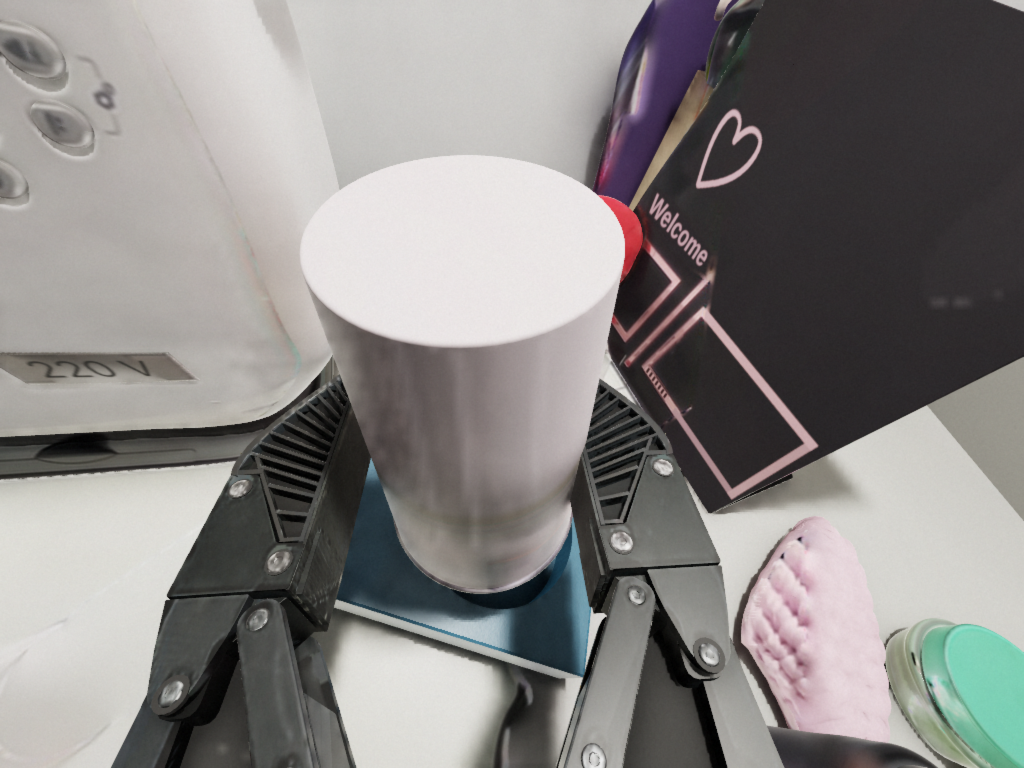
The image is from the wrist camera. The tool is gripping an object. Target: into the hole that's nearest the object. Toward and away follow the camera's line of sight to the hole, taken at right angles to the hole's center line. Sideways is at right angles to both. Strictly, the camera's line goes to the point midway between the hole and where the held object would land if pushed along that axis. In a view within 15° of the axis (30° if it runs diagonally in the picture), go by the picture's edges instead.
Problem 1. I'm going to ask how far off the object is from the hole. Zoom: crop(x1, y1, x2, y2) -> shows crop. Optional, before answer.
crop(250, 140, 860, 750)
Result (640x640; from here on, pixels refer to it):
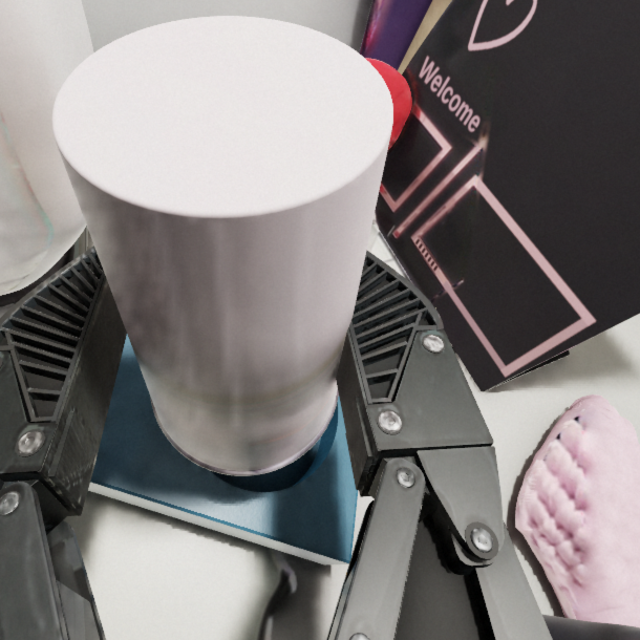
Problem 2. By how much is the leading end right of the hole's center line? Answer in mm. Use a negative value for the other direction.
-11.8
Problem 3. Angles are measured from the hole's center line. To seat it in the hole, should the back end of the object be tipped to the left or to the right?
right
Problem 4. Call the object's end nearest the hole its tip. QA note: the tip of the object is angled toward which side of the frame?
Right
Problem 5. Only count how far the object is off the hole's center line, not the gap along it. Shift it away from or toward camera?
Away
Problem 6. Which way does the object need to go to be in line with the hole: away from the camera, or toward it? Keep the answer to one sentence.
It needs to go away from the camera.
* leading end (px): (245, 371)
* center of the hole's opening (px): (261, 399)
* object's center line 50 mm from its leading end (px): (239, 306)
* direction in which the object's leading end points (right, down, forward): [-0.02, 0.60, 0.80]
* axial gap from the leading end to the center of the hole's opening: 36.3 mm
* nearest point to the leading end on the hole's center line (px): (280, 371)
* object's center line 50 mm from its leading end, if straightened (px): (275, 310)
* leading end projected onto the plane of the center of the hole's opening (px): (231, 400)
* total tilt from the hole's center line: 12 deg
